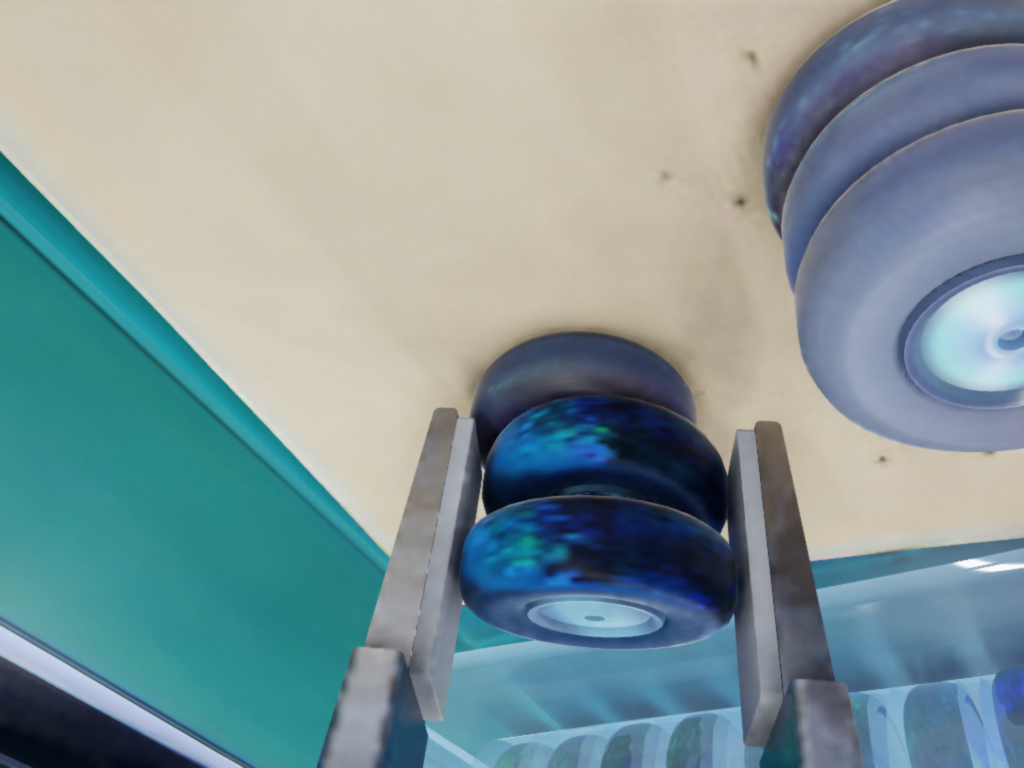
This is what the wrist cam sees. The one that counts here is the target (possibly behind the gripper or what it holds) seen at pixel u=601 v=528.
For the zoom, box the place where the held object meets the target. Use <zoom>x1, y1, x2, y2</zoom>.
<zoom>300, 310, 750, 760</zoom>
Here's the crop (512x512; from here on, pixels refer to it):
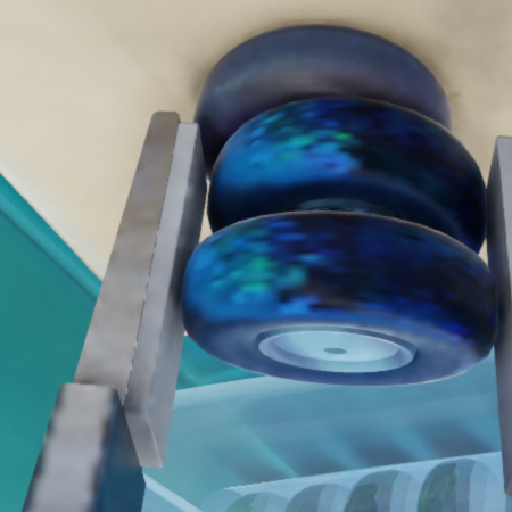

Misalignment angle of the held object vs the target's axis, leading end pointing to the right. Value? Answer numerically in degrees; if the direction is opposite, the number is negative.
-1

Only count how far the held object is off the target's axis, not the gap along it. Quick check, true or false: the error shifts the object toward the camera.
True

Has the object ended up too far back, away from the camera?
No

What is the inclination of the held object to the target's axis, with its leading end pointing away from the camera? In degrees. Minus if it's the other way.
-14

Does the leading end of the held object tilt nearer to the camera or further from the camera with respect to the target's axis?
nearer

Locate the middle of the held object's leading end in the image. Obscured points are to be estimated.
(339, 258)

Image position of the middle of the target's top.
(343, 248)

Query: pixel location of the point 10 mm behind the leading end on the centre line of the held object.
(336, 326)

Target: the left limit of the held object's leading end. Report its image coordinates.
(200, 248)

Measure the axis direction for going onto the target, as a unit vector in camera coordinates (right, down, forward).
[0.12, -0.73, 0.67]

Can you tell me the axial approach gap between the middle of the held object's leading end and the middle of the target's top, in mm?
6.9

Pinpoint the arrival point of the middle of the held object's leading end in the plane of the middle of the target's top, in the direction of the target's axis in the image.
(342, 219)
